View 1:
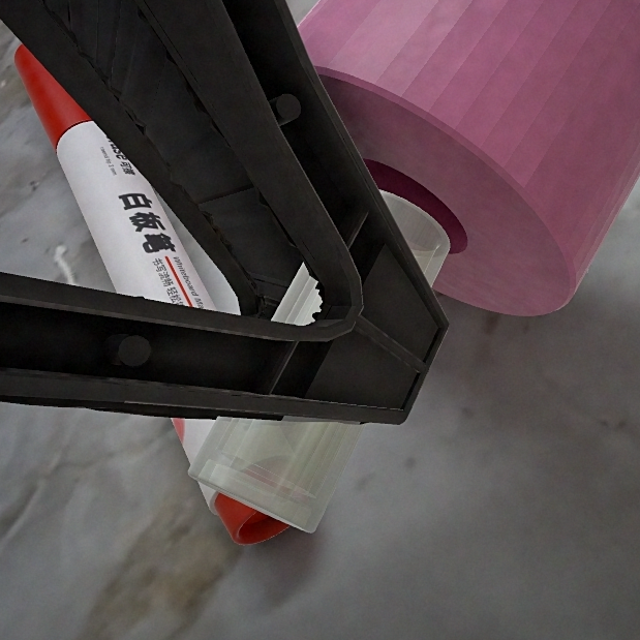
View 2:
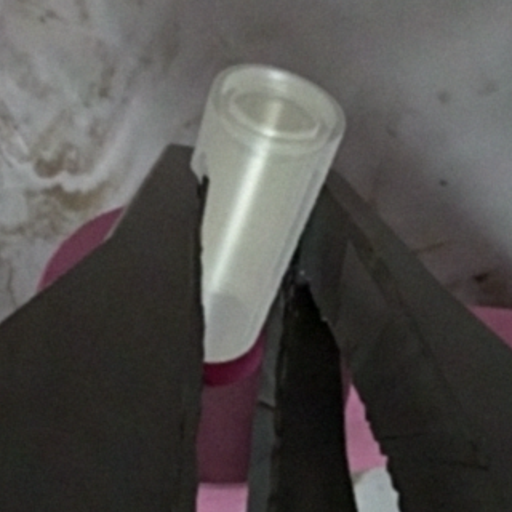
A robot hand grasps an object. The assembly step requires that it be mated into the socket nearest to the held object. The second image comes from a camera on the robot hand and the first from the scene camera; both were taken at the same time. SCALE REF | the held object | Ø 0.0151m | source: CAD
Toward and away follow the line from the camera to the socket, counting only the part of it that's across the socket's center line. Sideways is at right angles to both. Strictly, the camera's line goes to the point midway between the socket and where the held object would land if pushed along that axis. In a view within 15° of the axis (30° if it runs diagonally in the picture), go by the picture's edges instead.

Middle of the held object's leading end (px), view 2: [205, 317]

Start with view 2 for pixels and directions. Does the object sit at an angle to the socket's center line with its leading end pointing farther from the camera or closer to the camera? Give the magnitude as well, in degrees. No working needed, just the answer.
Closer, 2 deg

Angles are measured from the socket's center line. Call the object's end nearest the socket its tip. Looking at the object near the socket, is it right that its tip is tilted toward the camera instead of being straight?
Yes
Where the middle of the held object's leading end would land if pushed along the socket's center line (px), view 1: [405, 208]
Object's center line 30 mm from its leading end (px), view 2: [263, 148]
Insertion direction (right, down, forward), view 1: [0.50, -0.78, 0.37]
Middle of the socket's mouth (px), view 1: [403, 208]
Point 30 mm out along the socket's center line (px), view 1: [261, 414]
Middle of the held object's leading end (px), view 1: [395, 222]
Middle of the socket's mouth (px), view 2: [203, 327]
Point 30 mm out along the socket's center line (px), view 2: [284, 184]

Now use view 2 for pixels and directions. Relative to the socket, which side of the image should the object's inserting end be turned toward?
Left
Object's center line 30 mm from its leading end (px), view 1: [277, 447]
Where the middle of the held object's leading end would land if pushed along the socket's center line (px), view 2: [200, 326]
